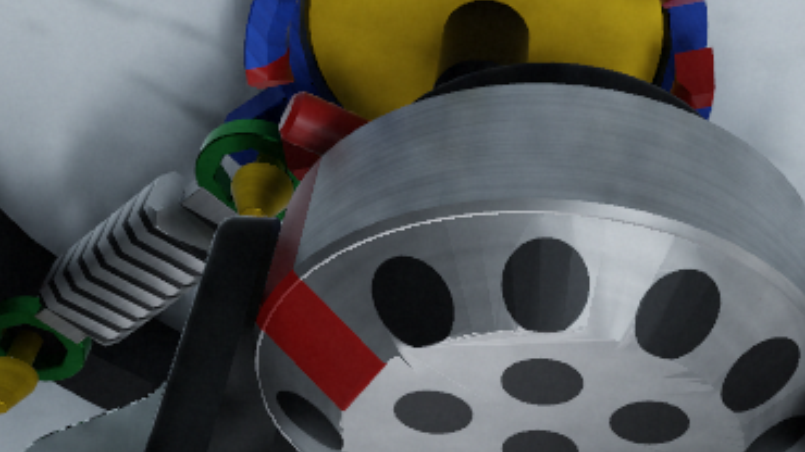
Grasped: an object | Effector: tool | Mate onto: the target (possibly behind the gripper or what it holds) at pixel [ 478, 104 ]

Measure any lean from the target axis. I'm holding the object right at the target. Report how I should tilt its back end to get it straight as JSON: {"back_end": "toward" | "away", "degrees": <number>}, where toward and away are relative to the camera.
{"back_end": "toward", "degrees": 7}

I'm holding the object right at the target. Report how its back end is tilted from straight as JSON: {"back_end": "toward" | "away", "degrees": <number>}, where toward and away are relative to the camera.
{"back_end": "away", "degrees": 7}

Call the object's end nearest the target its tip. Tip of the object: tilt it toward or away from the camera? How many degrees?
Away, 7°

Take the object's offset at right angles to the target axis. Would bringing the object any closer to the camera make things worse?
No

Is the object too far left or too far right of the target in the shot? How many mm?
Right, 10.1 mm
